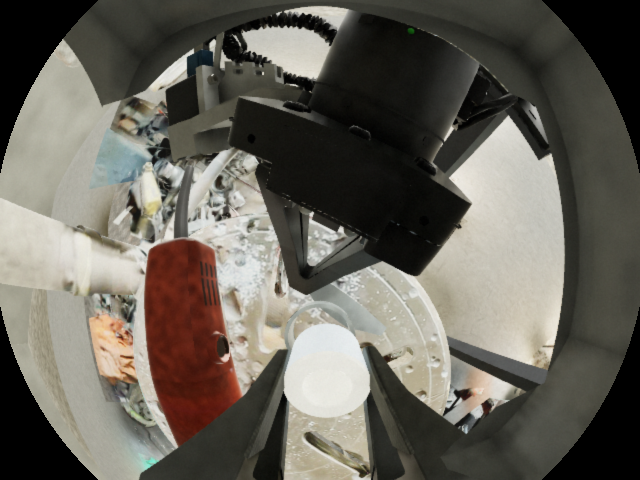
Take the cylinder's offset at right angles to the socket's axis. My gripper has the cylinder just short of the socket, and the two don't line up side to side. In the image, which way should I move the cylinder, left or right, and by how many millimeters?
Left, 3.7 mm
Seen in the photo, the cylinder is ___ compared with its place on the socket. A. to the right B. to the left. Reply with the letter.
A
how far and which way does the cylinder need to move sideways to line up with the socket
3.7 mm left
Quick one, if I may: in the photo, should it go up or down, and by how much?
Up, 5.9 mm
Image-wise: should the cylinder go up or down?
Up
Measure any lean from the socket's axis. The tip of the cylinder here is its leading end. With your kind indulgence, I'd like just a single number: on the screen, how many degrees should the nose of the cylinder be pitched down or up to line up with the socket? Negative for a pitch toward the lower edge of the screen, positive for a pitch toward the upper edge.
-11°
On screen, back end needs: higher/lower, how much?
Higher, 11°
